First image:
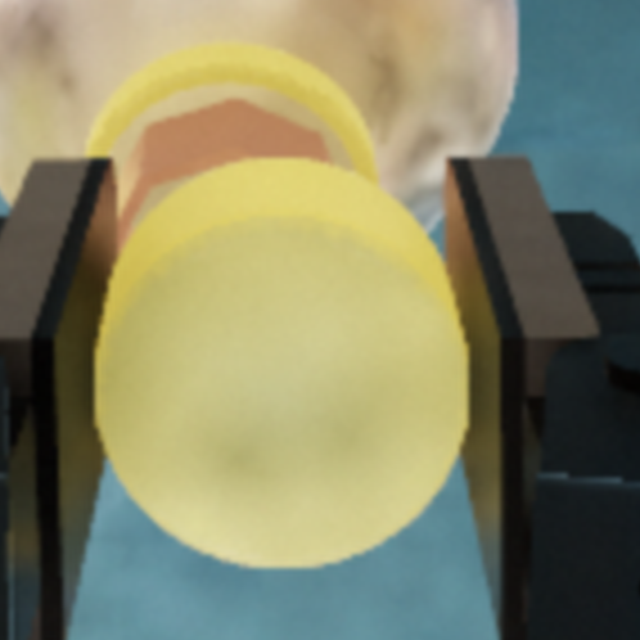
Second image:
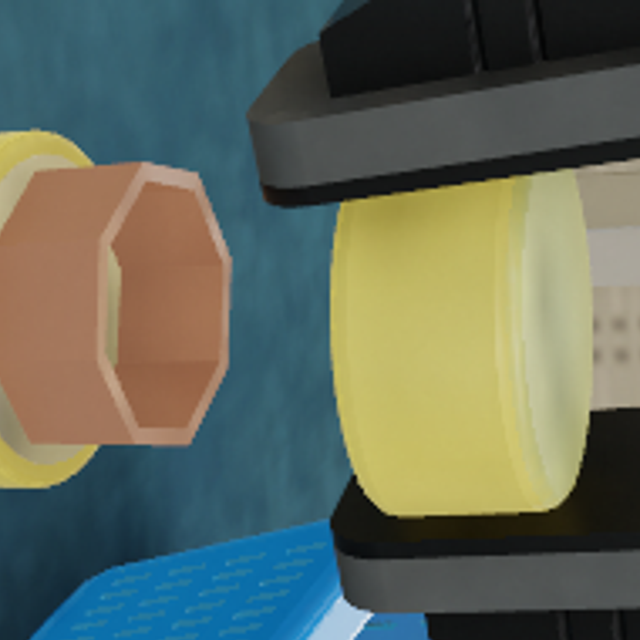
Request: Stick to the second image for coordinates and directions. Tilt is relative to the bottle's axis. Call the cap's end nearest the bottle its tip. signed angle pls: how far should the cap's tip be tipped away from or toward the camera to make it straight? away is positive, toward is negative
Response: +8°
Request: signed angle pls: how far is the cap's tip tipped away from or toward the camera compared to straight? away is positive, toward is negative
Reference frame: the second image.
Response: -8°
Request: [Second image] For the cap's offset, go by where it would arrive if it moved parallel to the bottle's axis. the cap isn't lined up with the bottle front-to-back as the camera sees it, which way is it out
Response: back, away from the camera
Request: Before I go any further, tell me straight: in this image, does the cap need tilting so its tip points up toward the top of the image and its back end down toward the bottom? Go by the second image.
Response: Yes
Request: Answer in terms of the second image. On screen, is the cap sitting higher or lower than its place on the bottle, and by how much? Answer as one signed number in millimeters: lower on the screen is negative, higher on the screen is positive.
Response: -2.5 mm
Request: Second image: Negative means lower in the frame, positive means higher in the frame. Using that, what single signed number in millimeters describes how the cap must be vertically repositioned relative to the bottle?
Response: +2.5 mm
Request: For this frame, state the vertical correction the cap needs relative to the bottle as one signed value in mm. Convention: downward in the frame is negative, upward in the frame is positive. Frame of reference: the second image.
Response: +2.5 mm
